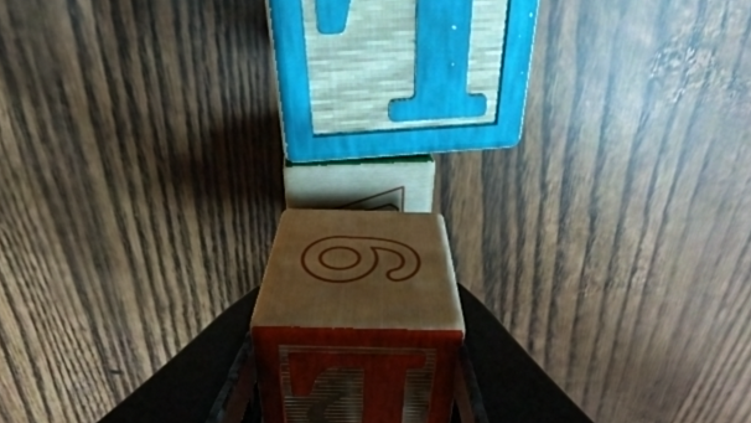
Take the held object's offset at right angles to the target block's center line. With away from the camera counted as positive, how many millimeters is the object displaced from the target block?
5 mm

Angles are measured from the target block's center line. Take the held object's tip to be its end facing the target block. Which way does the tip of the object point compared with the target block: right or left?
Right

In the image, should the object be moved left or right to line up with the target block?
Right

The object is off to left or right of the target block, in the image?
Left

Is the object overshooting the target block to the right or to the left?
left
